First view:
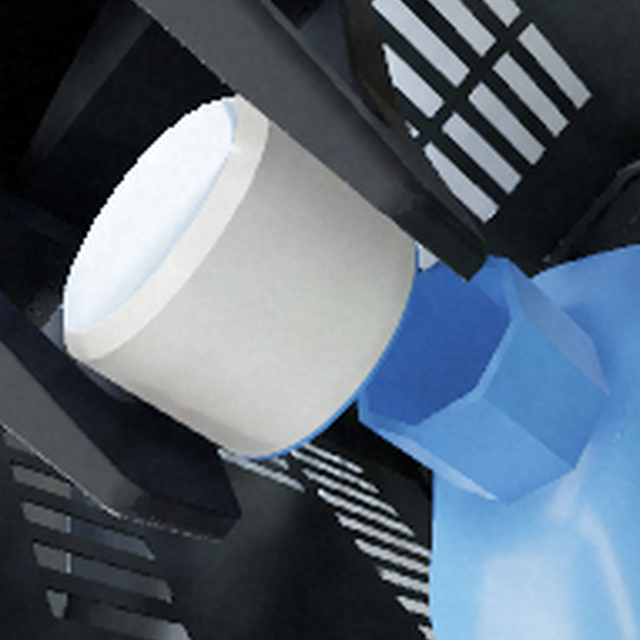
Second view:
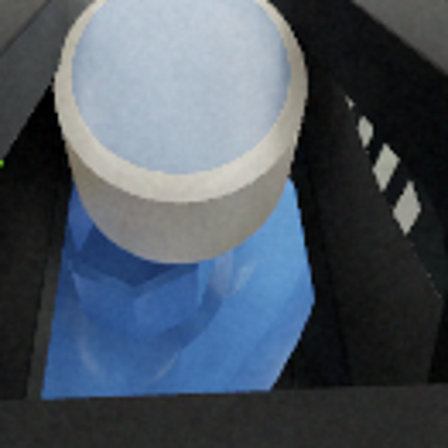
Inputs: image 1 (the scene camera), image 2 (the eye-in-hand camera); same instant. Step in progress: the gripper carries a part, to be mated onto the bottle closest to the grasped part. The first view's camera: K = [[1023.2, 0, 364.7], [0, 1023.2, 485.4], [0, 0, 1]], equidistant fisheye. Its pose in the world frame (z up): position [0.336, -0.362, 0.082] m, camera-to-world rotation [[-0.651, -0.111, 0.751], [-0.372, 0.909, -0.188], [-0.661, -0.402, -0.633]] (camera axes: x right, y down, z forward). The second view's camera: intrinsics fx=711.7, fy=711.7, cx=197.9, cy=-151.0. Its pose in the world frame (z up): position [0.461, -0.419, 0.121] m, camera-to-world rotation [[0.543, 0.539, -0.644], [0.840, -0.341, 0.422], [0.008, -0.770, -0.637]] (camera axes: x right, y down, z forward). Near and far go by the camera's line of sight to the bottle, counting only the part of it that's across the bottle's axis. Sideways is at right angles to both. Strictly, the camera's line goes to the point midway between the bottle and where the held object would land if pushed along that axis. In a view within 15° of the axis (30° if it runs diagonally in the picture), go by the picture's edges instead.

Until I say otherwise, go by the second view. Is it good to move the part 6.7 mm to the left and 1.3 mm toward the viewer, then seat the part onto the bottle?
Not yet. Tilt the part's tail end 3° away from the viewer, pivoting on its leading end. Then make that move, and push it straight on.

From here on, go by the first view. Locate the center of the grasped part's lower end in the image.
[311, 329]

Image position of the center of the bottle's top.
[432, 340]

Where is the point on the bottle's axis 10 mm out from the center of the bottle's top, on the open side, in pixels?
[372, 293]

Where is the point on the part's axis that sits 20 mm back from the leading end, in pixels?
[157, 220]

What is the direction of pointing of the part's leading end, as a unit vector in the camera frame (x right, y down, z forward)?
[0.68, 0.43, 0.59]

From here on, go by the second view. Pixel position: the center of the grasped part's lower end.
[181, 146]

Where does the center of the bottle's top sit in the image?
[137, 206]

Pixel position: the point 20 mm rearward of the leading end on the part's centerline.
[180, 70]

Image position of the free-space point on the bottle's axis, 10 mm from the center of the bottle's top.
[134, 173]

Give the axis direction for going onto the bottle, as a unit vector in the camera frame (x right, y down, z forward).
[-0.01, 0.77, 0.64]

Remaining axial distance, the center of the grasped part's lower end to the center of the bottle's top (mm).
13.9 mm

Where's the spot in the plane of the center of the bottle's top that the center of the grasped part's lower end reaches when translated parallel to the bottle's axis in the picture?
[182, 193]

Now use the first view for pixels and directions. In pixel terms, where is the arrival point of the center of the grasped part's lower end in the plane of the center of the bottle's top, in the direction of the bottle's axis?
[399, 392]
